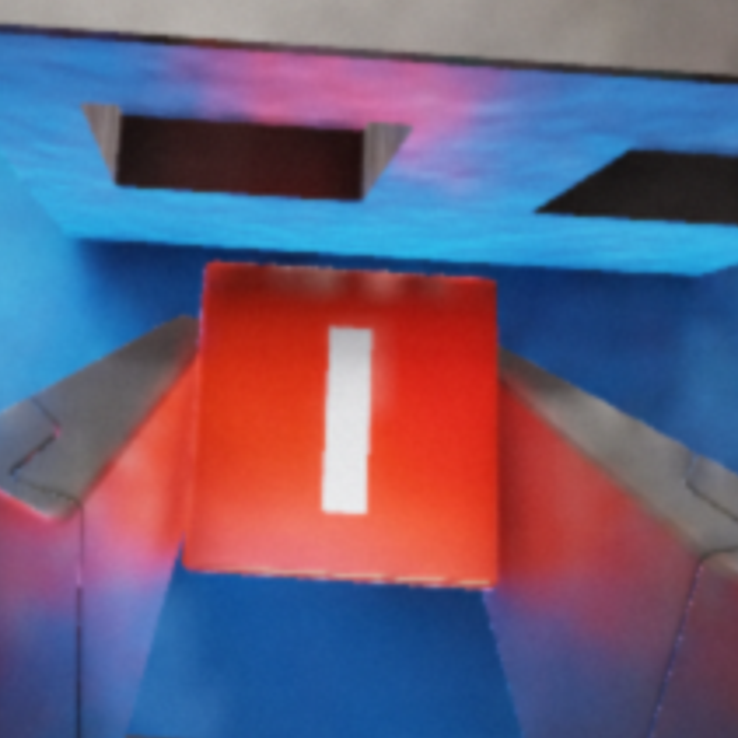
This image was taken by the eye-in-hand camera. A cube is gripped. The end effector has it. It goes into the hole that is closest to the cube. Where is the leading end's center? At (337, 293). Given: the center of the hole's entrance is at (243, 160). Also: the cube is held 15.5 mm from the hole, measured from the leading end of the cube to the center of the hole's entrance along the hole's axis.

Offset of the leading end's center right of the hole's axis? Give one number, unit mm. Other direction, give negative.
11.9

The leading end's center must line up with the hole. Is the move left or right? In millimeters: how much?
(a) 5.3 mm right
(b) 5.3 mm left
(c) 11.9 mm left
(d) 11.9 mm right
c

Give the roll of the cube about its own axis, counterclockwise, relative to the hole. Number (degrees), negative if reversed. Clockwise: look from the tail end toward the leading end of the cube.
2

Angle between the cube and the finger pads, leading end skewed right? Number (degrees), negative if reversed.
-1

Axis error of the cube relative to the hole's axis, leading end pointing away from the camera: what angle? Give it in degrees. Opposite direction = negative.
2

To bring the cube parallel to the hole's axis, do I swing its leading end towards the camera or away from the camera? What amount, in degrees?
Towards, 2°

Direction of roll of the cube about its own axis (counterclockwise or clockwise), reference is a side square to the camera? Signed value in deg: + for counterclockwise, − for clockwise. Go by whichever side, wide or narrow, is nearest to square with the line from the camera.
-5

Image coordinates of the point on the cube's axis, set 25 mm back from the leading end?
(328, 516)

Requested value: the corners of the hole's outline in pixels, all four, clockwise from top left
(78, 101), (416, 124), (361, 202), (115, 187)

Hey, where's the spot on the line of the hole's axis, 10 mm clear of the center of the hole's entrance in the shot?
(238, 241)

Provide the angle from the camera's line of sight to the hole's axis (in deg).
74°

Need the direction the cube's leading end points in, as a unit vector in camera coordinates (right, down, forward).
[0.06, -0.97, 0.23]

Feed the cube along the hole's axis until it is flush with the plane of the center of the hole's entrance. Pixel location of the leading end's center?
(342, 165)
